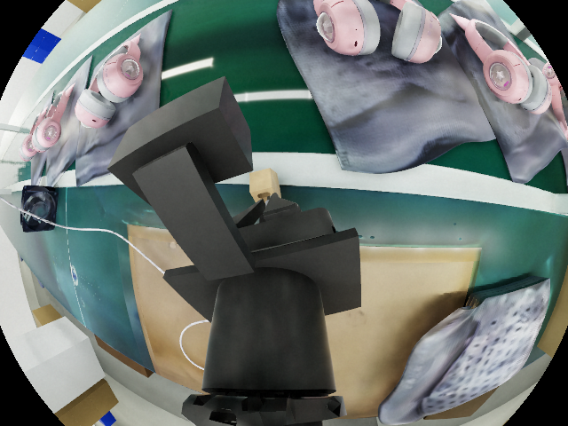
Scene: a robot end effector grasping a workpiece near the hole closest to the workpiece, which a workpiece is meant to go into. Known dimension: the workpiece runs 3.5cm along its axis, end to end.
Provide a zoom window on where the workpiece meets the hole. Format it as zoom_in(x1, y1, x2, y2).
zoom_in(210, 150, 310, 250)
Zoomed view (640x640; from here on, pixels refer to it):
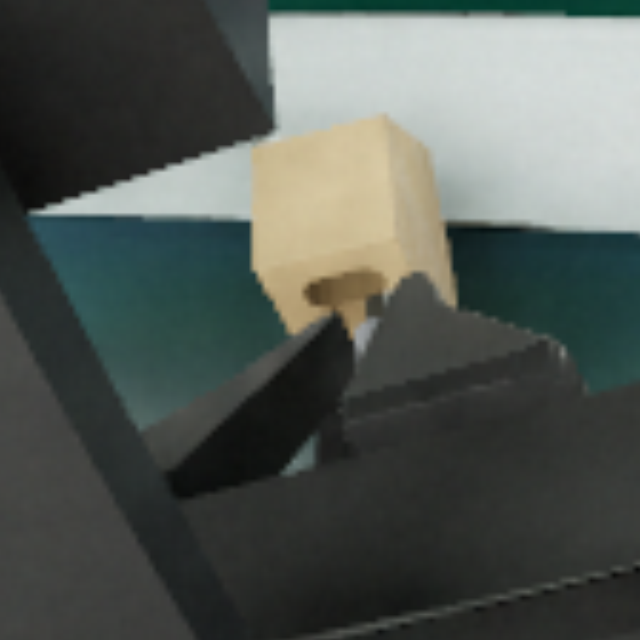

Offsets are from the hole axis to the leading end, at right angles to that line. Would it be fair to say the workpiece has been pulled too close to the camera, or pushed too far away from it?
pulled

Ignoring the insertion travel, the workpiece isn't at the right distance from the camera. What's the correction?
Move it farther from the camera.
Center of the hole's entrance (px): (345, 288)
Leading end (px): (390, 296)
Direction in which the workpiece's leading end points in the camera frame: [-0.11, -0.76, 0.64]
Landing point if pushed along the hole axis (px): (388, 273)
